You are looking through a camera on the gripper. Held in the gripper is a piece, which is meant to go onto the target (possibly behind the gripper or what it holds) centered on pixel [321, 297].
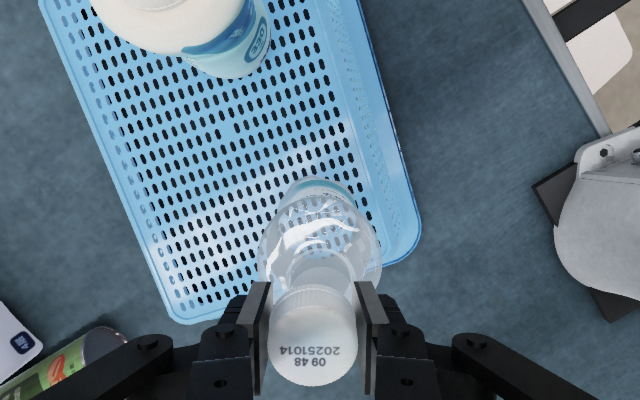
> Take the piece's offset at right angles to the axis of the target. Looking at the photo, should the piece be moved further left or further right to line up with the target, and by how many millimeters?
Further right, 3.3 mm
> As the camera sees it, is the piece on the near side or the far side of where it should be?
the far side
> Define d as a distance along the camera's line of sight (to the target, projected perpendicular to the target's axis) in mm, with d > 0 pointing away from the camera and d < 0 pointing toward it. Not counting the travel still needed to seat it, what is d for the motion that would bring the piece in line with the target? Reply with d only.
-3.2
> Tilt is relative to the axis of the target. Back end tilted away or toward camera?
away
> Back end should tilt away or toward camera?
toward
